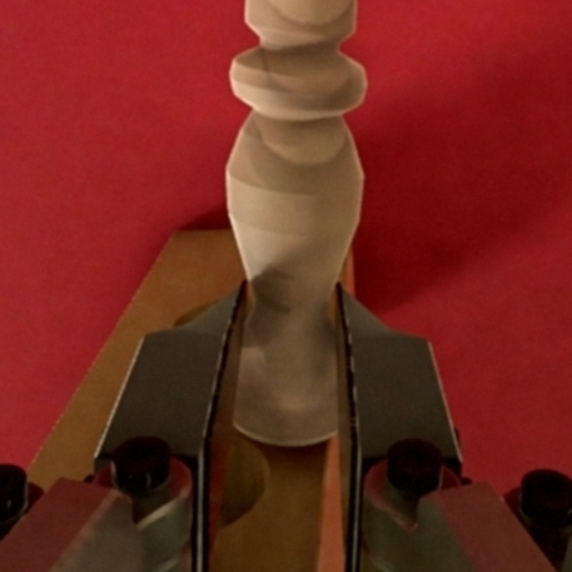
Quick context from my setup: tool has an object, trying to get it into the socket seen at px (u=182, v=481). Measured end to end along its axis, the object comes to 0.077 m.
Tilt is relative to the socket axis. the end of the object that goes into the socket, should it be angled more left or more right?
right
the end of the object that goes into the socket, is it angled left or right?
left
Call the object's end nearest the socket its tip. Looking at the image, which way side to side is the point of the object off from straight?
Left
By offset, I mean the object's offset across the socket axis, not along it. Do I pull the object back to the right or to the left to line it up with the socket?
left
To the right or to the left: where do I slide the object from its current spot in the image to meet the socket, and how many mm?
To the left, 18.6 mm
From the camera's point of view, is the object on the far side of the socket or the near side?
The far side
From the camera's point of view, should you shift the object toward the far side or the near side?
The near side
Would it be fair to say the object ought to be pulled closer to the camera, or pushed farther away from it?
pulled
